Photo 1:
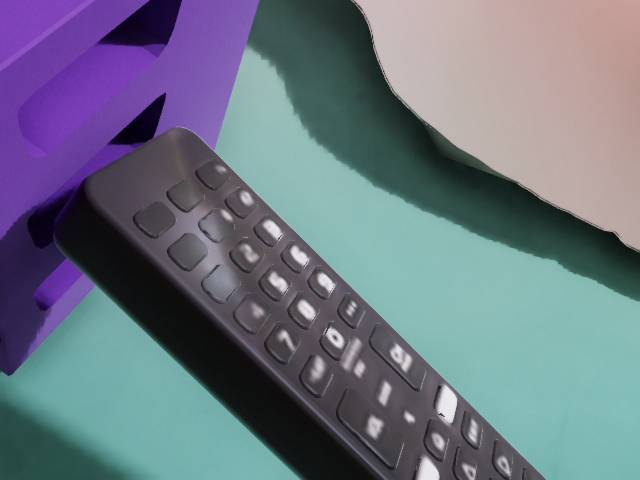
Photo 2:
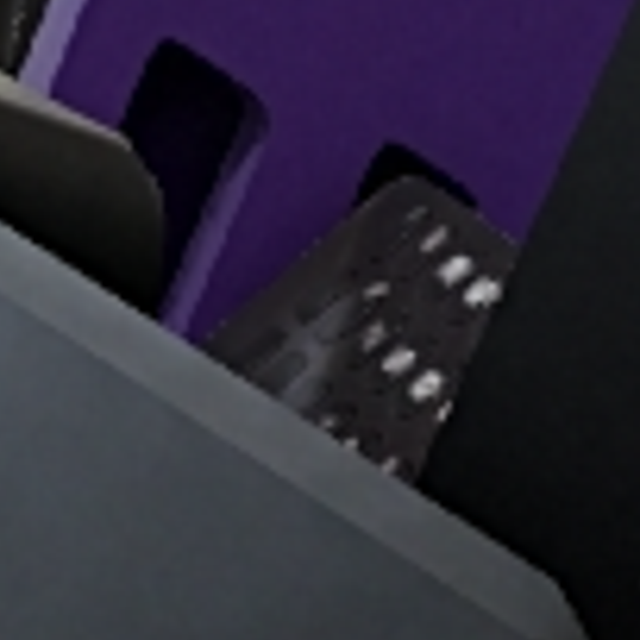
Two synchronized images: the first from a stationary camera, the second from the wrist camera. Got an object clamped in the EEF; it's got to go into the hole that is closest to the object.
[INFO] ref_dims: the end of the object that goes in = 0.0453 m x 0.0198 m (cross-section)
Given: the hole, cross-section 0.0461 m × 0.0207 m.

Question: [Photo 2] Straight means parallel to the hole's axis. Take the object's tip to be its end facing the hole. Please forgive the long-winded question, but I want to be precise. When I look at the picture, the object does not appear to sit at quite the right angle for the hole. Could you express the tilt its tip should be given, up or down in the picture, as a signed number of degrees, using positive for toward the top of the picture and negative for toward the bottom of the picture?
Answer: -8°
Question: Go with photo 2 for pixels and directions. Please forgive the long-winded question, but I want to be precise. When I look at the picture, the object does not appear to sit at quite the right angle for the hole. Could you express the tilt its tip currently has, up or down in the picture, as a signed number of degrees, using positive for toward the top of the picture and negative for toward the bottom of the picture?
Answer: +8°
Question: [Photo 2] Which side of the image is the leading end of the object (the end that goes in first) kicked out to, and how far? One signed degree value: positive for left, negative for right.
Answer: 8°
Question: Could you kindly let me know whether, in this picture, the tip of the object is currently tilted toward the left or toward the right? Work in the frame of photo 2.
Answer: The tip is tilted toward the left.
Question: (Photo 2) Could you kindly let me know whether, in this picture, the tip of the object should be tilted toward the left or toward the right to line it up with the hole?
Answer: The tip should be tilted toward the right.
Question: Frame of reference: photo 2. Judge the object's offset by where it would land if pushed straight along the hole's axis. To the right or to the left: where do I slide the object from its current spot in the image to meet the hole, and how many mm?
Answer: To the right, 10.4 mm
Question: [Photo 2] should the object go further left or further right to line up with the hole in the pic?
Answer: further right
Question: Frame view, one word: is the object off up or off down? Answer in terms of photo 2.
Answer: up
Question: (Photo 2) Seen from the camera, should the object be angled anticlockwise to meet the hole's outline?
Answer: Yes
